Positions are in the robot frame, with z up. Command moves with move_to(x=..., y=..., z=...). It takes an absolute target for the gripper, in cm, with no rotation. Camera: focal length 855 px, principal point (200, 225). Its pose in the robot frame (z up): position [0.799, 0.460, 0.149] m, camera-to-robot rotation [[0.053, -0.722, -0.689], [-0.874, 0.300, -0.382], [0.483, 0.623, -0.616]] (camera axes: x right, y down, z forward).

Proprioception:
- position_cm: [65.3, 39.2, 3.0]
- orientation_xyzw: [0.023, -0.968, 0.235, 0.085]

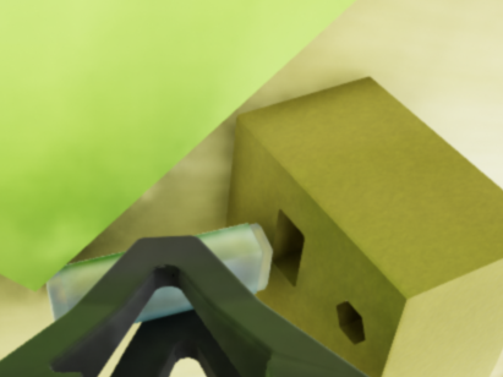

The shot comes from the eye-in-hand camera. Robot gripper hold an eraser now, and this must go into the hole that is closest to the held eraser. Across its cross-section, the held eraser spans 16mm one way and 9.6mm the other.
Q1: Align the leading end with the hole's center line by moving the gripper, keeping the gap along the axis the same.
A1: move_to(x=65.9, y=39.2, z=3.5)
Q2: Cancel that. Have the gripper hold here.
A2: move_to(x=65.3, y=39.2, z=3.0)
